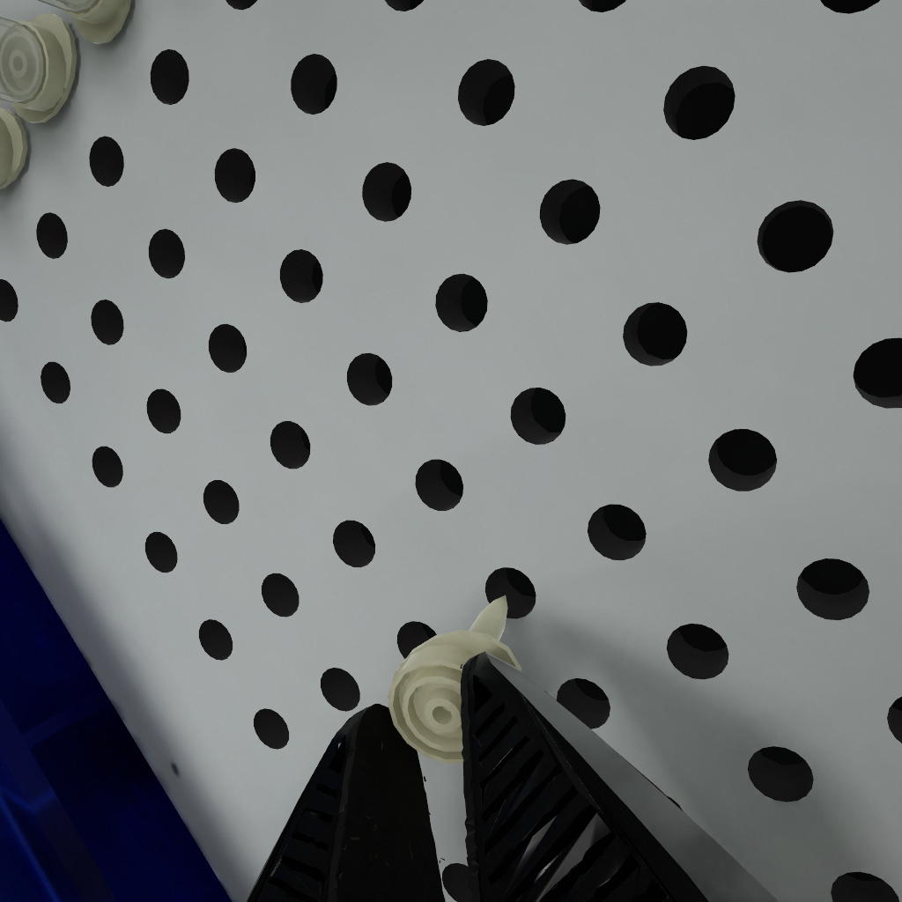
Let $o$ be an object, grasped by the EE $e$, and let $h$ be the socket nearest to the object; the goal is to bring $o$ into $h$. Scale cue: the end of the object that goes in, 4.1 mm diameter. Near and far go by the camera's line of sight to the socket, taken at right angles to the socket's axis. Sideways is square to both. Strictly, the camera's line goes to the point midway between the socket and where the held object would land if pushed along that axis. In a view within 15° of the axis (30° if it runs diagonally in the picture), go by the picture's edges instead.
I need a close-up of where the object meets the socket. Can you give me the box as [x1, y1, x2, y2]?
[410, 530, 590, 710]
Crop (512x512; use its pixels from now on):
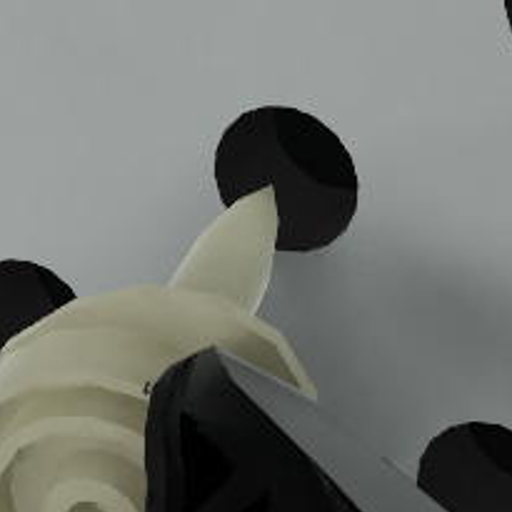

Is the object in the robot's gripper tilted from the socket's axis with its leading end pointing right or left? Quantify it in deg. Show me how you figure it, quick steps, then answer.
Leading end at (272, 184)
30 mm back along its center line: (141, 432)
If it were straight, that would be at (72, 390)
The difference has a component of 79.0 px right
At about 19.06 px/mm, that's 79.0 / 19.06 = 4.1 mm
Its tail end leans asin(4.1 / 30) = 8° that way, so its leading end points left
=> left, 8°

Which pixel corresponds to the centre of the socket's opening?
(285, 179)

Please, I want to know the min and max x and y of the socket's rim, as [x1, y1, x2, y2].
[214, 105, 357, 251]

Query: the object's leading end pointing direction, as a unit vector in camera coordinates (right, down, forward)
[0.30, -0.27, 0.92]

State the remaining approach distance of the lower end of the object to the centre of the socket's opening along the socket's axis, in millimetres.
1.4 mm

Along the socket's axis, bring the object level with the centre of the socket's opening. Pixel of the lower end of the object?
(279, 176)
